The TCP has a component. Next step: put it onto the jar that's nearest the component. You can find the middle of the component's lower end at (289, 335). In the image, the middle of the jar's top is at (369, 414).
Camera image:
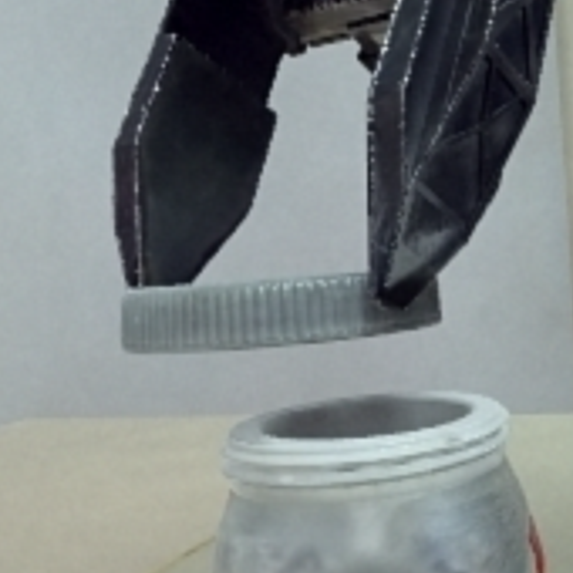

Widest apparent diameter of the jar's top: 280 px
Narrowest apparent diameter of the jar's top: 49 px
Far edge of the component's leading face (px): (294, 327)
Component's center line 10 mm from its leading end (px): (285, 275)
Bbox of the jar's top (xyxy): [225, 390, 504, 446]
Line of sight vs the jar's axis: 80°

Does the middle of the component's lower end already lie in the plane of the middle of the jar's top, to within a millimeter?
No
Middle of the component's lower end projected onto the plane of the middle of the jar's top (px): (293, 416)
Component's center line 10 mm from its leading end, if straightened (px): (285, 275)

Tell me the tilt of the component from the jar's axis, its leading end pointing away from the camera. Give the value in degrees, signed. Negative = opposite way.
-1

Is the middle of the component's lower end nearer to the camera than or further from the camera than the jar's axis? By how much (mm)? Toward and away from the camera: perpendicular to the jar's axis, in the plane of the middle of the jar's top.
Unclear from this view: probably between 3 mm further and 16 mm further. I'd look again from closer, or from another side.
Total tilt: 1°
